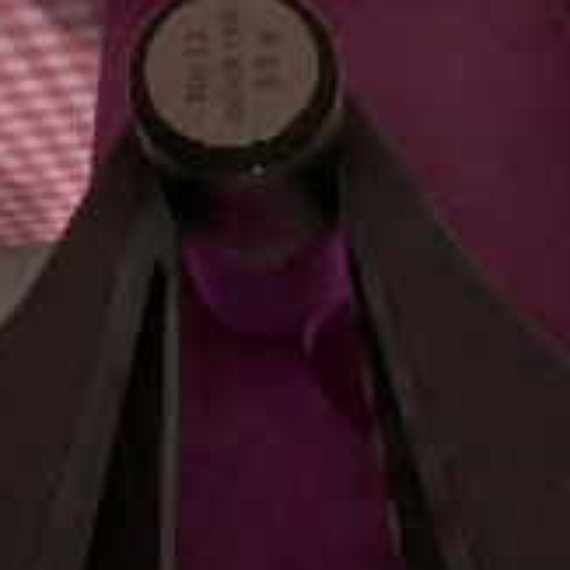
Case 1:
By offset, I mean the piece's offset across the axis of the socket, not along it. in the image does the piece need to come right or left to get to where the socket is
right
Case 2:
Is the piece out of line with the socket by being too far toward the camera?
No
